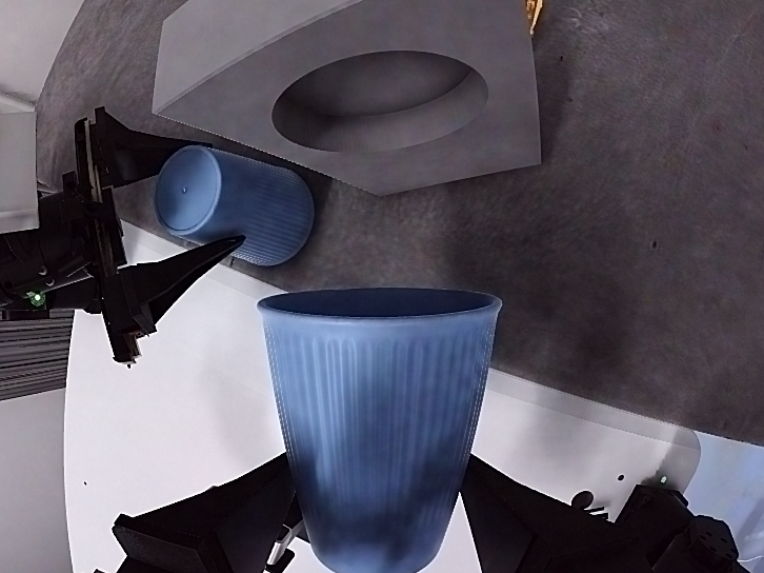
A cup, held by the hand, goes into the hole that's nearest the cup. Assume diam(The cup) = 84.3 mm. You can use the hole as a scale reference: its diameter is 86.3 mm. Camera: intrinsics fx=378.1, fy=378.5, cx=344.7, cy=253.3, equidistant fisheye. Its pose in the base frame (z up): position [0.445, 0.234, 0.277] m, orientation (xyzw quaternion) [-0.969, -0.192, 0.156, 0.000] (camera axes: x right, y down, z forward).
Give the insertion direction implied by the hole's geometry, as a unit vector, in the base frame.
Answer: [-0.49, 0.87, 0.00]
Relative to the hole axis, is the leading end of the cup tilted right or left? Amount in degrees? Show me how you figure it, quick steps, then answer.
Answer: Leading end at (379, 297)
50 mm back along its center line: (379, 428)
If it were straight, that would be at (392, 432)
The difference has a component of 13.6 px left
At about 2.71 px/mm, that's 13.6 / 2.71 = 5.0 mm
Its rear end leans asin(5.0 / 50) = 6° that way, so its leading end points right
Answer: right, 6°
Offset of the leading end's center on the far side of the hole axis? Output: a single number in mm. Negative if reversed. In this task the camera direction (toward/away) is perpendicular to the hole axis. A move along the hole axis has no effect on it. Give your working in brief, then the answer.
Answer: Leading end at (379, 297), hole at (381, 113)
Gap along the axis ≈ 71.1 mm
Pushed straight in, it lands at (356, 109)
Its miss has a component of 7.2 px towards the camera
Scale that way ≈ 1.12 px/mm
Offset = 7.2 / 1.12 = 6.4 mm
Answer: -6.4
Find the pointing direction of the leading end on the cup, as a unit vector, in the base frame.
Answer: [-0.38, 0.92, 0.07]
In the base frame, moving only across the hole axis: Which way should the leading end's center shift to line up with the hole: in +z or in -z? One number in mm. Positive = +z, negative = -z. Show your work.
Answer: Move right ≈ 9.3 mm, along [0.86, 0.48, -0.18]
Move away from the camera ≈ 6.4 mm, along [-0.16, -0.09, -0.98]
z: 9.3 × -0.18 + 6.4 × -0.98 = -7.9 mm
Answer: -7.9
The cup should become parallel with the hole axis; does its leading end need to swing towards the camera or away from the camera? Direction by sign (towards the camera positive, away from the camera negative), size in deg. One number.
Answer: -5
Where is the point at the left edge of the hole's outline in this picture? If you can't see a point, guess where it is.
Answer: (276, 130)
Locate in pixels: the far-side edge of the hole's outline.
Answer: (384, 150)
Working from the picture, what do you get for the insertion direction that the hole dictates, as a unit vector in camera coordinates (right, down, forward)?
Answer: [-0.10, -0.99, 0.10]
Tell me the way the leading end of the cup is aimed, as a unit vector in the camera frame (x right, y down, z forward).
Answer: [-0.02, -1.00, 0.00]
